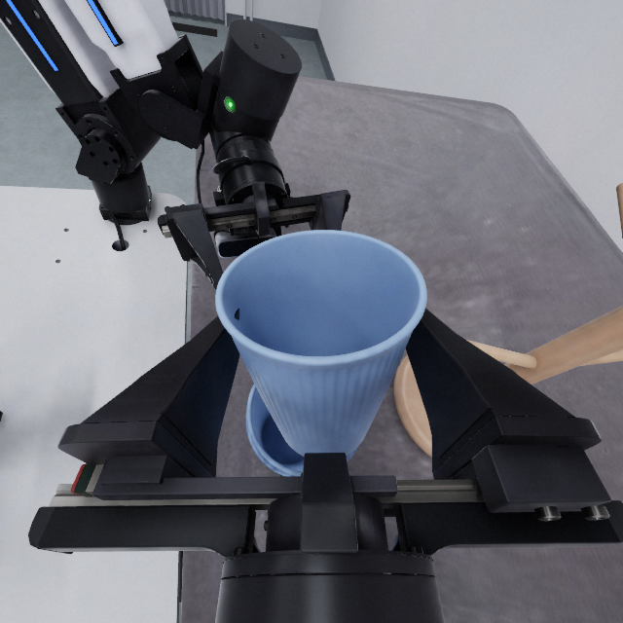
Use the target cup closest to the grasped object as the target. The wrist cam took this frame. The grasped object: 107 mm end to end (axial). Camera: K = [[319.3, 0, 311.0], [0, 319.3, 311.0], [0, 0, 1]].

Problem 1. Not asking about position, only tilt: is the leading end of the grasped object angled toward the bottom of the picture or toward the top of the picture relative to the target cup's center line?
Down
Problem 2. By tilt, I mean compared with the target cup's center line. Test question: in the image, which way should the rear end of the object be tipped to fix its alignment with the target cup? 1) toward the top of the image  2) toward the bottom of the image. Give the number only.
2
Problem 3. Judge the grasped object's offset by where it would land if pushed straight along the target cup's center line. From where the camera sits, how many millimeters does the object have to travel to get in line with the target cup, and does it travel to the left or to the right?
6.6 mm, to the left
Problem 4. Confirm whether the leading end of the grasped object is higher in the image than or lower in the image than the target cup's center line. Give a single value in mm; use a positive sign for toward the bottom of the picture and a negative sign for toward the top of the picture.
8.2
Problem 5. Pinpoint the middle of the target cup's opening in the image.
(308, 409)
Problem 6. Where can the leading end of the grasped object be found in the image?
(323, 416)
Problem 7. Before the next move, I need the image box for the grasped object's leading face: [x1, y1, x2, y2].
[279, 379, 368, 461]
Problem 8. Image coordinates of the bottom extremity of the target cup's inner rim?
(308, 472)
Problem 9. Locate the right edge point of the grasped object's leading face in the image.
(367, 413)
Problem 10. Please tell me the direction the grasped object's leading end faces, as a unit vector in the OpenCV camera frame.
[0.04, 0.73, 0.68]
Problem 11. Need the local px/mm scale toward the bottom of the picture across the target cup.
1.5
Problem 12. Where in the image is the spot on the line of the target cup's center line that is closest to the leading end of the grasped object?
(313, 402)
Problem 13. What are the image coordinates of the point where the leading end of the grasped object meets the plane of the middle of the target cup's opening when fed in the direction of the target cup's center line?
(317, 422)
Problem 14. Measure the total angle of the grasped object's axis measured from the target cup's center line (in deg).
21.4°
